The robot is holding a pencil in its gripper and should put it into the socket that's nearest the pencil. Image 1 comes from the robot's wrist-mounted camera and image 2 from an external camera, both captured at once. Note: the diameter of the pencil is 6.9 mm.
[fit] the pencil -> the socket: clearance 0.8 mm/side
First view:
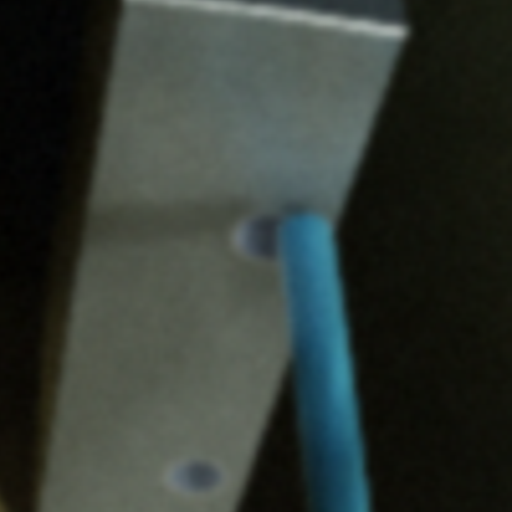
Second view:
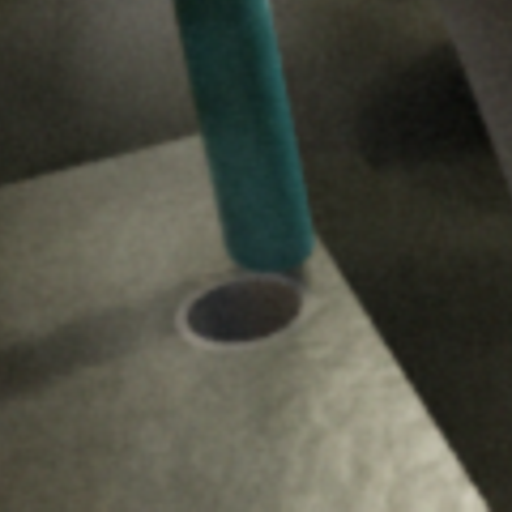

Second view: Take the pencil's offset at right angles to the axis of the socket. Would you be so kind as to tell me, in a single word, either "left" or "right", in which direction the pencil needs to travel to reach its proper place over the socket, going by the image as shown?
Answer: left

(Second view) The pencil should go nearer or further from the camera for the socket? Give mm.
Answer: Nearer, 4.6 mm.

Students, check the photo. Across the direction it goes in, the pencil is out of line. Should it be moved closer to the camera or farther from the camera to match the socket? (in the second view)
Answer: Closer

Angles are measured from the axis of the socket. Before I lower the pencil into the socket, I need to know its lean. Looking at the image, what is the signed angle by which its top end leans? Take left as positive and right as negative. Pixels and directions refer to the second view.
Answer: -5°

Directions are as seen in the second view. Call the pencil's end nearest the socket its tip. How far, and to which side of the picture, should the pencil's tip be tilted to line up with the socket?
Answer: 5° to the right

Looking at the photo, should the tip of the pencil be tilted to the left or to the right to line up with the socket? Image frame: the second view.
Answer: To the right.

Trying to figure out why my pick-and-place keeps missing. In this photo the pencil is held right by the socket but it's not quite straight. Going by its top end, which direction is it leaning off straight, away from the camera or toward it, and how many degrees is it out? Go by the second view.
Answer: Toward the camera, 4°

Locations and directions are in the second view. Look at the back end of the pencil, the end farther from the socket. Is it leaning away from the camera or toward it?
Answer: Toward it
